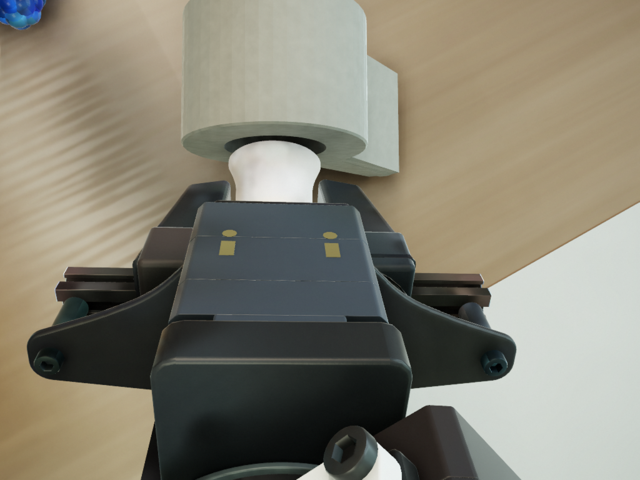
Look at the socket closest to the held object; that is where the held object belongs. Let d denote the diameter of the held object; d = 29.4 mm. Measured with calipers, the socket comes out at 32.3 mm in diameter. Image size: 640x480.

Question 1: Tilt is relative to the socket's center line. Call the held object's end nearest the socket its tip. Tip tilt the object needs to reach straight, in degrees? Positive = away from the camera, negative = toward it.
-18°
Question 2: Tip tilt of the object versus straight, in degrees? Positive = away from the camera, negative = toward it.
+18°
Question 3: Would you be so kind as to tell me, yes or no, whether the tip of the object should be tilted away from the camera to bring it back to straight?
No
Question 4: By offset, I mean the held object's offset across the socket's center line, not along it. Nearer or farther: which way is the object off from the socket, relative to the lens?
Farther
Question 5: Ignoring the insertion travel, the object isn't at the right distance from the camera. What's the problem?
It's too far from the camera.
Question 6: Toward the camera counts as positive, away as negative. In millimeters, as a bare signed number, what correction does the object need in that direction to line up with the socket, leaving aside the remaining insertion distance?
2.5
